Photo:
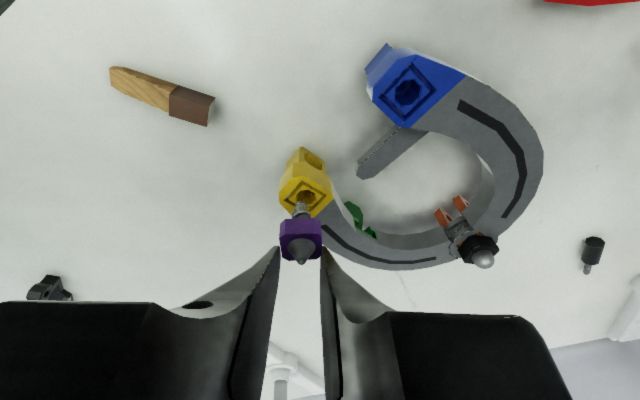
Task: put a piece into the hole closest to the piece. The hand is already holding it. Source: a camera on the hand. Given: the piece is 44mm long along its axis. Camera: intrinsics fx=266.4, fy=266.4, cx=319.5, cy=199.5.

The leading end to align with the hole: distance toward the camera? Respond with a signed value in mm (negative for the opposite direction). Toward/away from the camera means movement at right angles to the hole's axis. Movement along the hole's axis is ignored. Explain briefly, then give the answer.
Leading end at [301, 203], hole at [305, 198]
Gap along the axis ≈ 8.7 mm
Pushed straight in, it lands at [301, 194]
Its miss has a component of 3.7 px toward the camera
Scale that way ≈ 1.21 px/mm
Offset = 3.7 / 1.21 = 3.1 mm
Answer: -3.1
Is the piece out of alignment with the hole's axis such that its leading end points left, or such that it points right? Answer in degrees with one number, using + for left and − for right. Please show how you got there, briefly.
Leading end at [301, 203]
30 mm back along its center line: [301, 241]
If it were straight, that would be at [300, 241]
The difference has a component of 1.3 px right
At about 1.93 px/mm, that's 1.3 / 1.93 = 0.7 mm
Its rear end leans asin(0.7 / 30) = 1° that way, so its leading end points left
Answer: 1
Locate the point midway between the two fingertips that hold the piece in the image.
[302, 243]
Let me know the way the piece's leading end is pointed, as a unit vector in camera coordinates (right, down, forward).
[-0.06, -0.65, 0.76]
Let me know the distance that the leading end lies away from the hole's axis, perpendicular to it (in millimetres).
4.2
